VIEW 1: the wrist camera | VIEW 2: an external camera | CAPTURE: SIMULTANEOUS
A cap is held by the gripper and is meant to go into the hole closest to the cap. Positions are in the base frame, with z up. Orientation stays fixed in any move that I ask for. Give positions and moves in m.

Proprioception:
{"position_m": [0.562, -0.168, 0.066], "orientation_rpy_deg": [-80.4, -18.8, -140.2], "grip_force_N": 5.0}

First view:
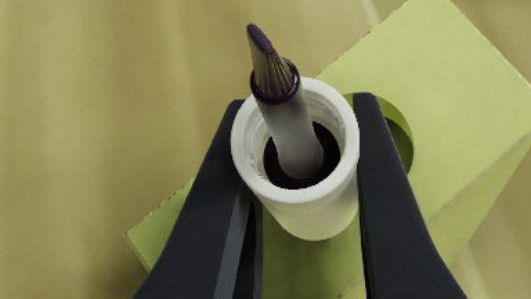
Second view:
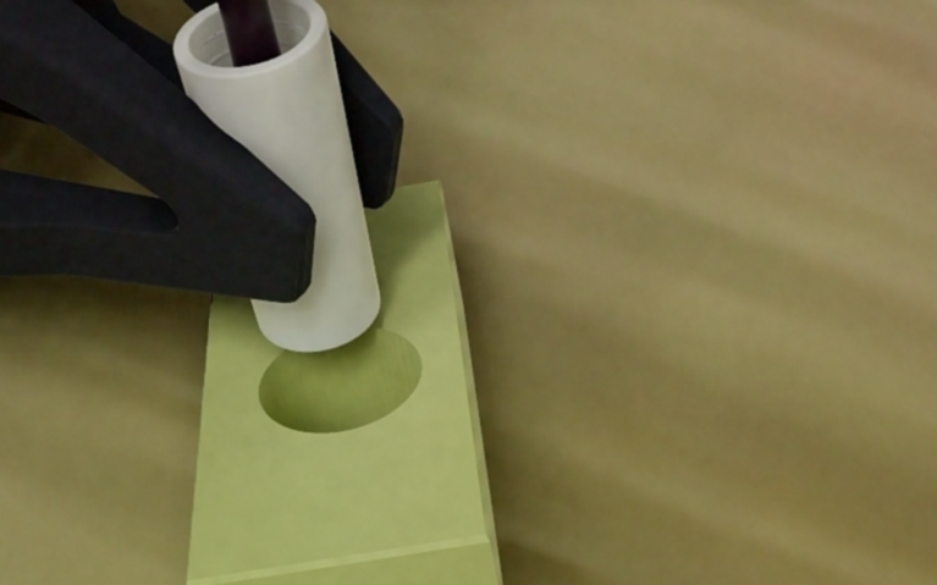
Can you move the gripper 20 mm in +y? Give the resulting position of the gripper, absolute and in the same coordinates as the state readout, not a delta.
[0.562, -0.148, 0.066]
